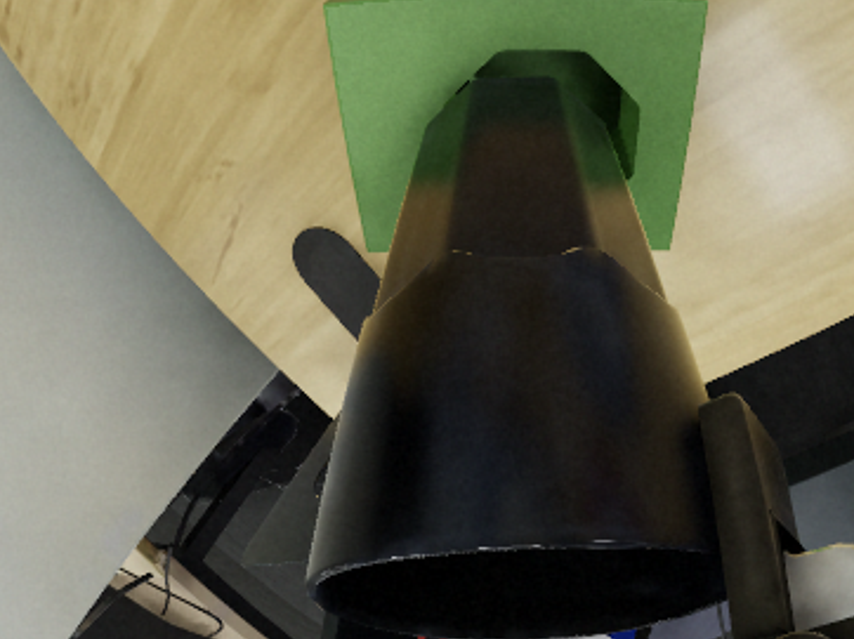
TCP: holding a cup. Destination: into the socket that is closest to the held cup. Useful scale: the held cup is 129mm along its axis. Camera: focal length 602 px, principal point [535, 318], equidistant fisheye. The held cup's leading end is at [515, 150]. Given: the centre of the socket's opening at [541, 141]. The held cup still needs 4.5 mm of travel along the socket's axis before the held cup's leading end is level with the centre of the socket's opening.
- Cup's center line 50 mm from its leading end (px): [519, 270]
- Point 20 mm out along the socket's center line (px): [542, 173]
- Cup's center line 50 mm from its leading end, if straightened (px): [511, 251]
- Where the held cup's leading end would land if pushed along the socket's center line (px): [515, 143]

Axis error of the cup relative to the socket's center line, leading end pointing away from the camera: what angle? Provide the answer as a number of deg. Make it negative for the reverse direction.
-7

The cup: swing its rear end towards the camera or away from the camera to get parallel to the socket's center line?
Towards

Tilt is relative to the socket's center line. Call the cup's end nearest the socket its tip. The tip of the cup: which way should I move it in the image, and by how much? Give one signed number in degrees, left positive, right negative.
-2°

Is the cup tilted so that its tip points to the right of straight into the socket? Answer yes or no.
no
